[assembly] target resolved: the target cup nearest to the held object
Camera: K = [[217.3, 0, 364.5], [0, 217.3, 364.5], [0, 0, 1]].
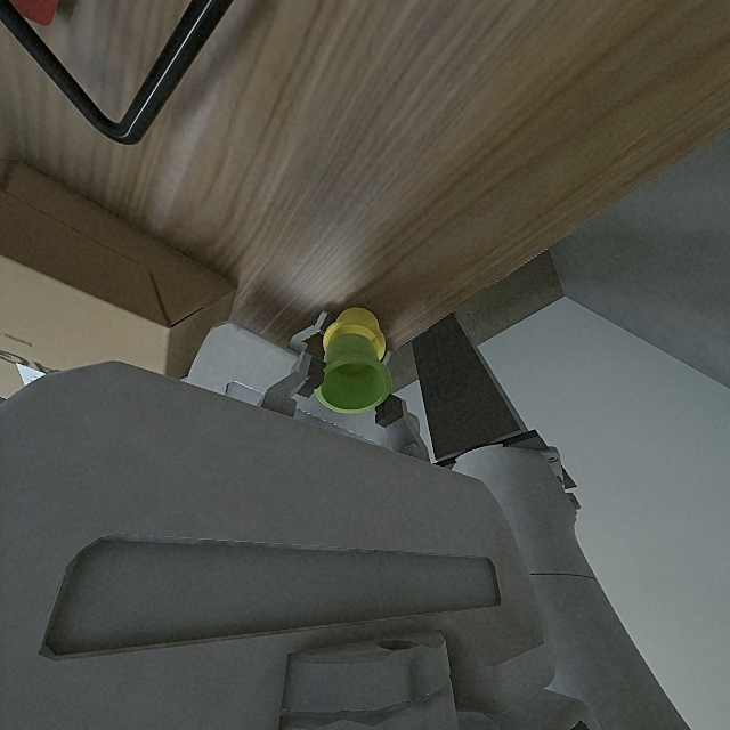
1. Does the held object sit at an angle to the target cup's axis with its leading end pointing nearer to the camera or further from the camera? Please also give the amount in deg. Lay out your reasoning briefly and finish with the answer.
Leading end at (350, 355)
30 mm back along its center line: (353, 381)
If it were straight, that would be at (346, 381)
The difference has a component of 1.3 px nearer to the camera
At about 1.08 px/mm, that's 1.3 / 1.08 = 1.2 mm
Its rear end leans asin(1.2 / 30) = 2° that way, so its leading end points further from the camera
Final answer: further, 2°
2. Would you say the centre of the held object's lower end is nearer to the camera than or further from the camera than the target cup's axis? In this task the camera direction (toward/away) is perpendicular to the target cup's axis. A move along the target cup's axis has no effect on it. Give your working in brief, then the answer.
Leading end at (350, 355), target cup at (354, 347)
Gap along the axis ≈ 21.2 mm
Pushed straight in, it lands at (353, 340)
Its miss has a component of 6.8 px nearer to the camera
Scale that way ≈ 0.96 px/mm
Offset = 6.8 / 0.96 = 7.1 mm
Final answer: nearer
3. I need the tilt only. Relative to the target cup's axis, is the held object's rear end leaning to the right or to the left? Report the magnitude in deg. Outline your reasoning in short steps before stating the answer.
Leading end at (350, 355)
30 mm back along its center line: (353, 381)
If it were straight, that would be at (346, 381)
The difference has a component of 6.8 px to the right
At about 1.49 px/mm, that's 6.8 / 1.49 = 4.6 mm
Its rear end leans asin(4.6 / 30) = 9° that way, so its leading end points to the left
Final answer: right, 9°
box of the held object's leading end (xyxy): [324, 332, 375, 374]
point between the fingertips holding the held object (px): (353, 381)
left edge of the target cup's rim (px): (328, 342)
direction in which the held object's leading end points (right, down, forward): [-0.10, -0.61, 0.78]
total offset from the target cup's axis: 7.2 mm
